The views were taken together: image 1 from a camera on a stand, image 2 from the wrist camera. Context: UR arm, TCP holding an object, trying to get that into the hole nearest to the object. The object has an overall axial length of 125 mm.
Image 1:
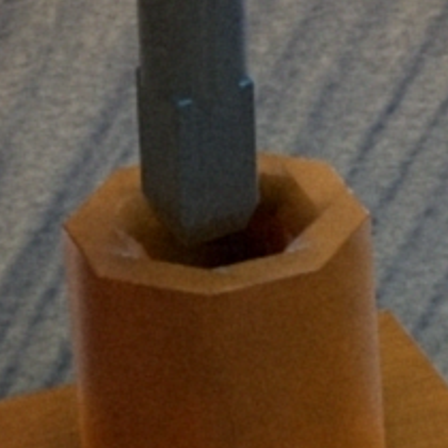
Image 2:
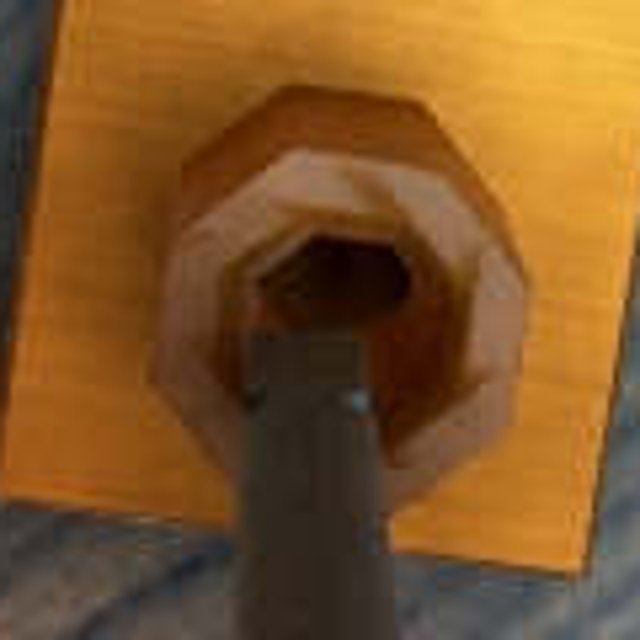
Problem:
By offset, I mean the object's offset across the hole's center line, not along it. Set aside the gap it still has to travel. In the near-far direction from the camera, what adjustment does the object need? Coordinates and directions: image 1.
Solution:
Move it farther from the camera.
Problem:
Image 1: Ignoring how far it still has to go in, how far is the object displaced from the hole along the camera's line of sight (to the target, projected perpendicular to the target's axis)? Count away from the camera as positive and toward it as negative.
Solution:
-3.1 mm
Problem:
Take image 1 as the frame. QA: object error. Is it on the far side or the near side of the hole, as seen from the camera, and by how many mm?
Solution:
Near side, 3.1 mm
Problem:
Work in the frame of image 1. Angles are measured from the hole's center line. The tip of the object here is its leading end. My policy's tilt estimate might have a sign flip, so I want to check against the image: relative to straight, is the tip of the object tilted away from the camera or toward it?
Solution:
The tip is tilted away from the camera.
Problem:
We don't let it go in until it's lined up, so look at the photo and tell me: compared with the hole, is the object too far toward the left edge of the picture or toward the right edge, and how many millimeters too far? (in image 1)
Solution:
Toward the left edge, 1.4 mm
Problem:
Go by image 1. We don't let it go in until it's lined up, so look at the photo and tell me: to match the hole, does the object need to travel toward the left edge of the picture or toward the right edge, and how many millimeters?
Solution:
Toward the right edge, 1.4 mm
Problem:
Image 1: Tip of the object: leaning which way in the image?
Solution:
Left
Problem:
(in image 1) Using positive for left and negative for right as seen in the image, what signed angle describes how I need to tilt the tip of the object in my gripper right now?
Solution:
-2°
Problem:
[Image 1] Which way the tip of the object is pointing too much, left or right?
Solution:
It points too much to the left.
